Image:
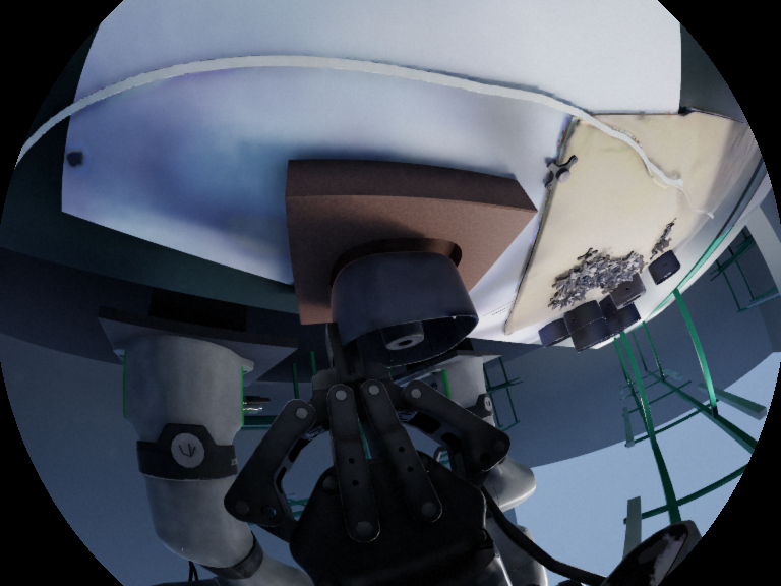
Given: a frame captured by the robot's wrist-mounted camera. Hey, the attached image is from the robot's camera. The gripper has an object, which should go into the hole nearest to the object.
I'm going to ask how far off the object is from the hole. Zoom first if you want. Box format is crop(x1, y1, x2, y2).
crop(260, 200, 500, 440)
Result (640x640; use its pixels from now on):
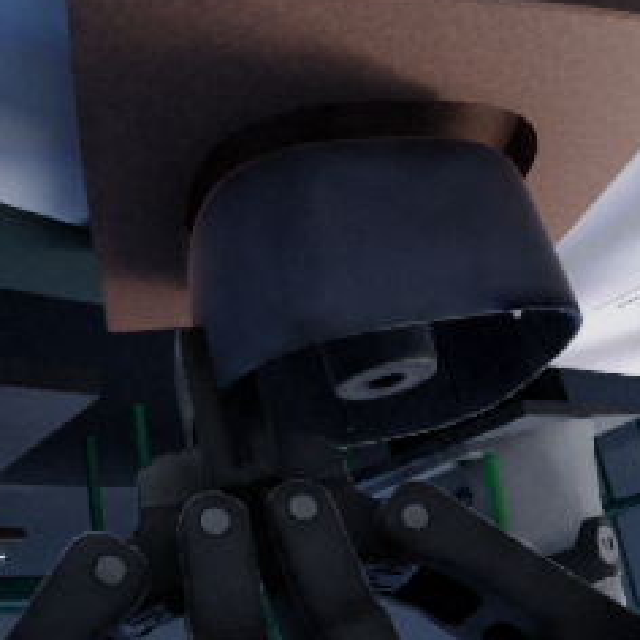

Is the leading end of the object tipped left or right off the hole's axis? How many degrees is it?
left, 1°

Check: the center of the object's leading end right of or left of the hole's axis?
left

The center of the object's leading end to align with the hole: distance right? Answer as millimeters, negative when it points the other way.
3.8

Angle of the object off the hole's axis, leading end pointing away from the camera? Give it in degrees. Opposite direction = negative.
1
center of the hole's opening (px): (357, 212)
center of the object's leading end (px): (346, 230)
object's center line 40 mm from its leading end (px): (386, 381)
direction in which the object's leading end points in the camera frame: [-0.22, -0.85, 0.47]
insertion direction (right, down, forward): [-0.20, -0.87, 0.45]
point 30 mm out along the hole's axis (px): (384, 322)
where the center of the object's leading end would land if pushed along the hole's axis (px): (342, 216)
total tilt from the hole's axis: 2°
